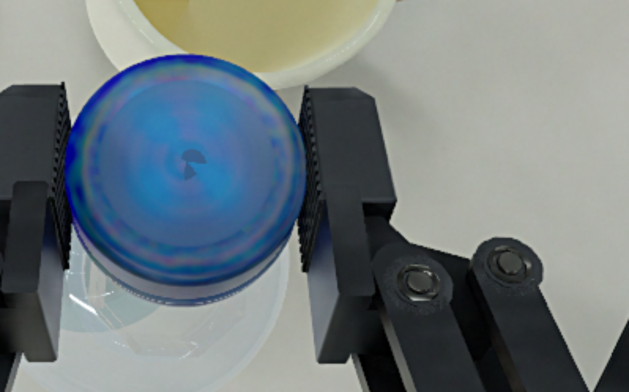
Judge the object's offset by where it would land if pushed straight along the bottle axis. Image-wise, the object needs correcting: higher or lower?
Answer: Lower

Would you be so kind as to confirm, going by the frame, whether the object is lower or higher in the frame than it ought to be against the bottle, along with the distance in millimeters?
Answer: Higher, 13.3 mm

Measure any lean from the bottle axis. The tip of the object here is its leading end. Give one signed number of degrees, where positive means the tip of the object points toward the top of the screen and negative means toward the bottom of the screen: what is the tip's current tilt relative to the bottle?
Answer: -16

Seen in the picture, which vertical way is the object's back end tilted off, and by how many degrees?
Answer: Up, 16°

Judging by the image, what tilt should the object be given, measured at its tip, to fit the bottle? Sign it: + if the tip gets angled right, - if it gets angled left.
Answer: -9°

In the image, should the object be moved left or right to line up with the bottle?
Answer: Right

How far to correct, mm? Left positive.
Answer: -1.5 mm
